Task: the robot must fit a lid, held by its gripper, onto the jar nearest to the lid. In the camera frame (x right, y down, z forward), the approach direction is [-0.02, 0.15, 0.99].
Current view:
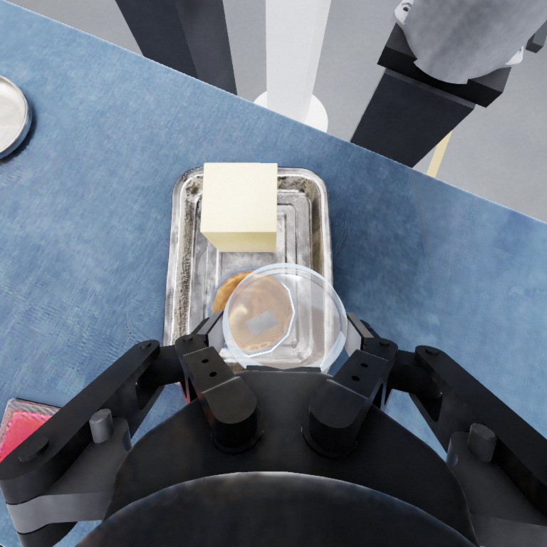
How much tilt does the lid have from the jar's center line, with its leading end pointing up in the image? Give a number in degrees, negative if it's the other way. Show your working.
Leading end at (284, 319)
10 mm back along its center line: (283, 325)
If it were straight, that would be at (285, 320)
The difference has a component of 5.3 px down in the image
At about 1.5 px/mm, that's 5.3 / 1.5 = 3.5 mm
Its back end leans asin(3.5 / 10) = 20° that way, so its leading end points up in the image
Final answer: 20
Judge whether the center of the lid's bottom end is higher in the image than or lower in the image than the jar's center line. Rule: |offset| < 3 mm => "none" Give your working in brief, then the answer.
Leading end at (284, 319), jar at (250, 311)
Gap along the axis ≈ 26.7 mm
Pushed straight on, it lands at (281, 317)
Its miss has a component of 6.1 px down in the image
Scale that way ≈ 1.18 px/mm
Offset = 6.1 / 1.18 = 5.2 mm
Final answer: lower
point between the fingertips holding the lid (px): (283, 321)
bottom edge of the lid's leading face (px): (284, 369)
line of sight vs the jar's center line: 6°
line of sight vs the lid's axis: 25°
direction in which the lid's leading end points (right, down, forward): [0.06, -0.21, 0.97]
